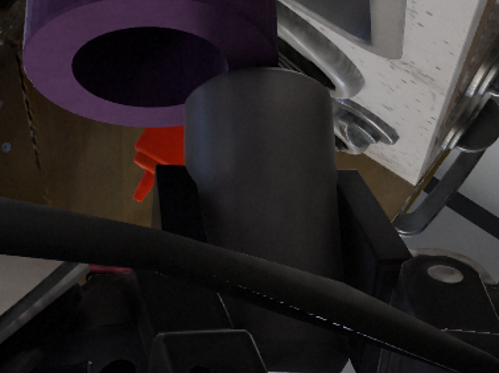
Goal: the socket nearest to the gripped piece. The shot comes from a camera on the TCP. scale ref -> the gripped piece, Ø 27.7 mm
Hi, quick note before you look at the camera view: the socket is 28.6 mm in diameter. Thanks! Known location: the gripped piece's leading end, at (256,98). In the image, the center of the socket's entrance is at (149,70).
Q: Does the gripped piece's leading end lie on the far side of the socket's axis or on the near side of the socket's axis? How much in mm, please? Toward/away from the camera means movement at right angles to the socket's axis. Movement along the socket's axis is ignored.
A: far side, 8.8 mm
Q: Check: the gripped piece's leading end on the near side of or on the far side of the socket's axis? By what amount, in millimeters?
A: far side, 8.8 mm
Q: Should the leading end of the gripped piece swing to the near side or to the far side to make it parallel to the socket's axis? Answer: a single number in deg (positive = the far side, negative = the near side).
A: 1
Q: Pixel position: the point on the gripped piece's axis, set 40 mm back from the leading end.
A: (264,301)
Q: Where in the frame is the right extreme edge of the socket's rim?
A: (227,68)
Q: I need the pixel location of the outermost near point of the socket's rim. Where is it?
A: (144,26)
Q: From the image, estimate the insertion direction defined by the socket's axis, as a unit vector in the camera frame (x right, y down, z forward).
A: [0.03, -0.93, 0.36]
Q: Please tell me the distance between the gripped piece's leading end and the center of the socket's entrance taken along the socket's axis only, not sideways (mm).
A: 1.3 mm
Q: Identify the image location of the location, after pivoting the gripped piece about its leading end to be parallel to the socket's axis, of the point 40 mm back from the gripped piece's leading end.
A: (262,300)
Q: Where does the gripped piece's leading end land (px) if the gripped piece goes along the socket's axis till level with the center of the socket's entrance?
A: (256,92)
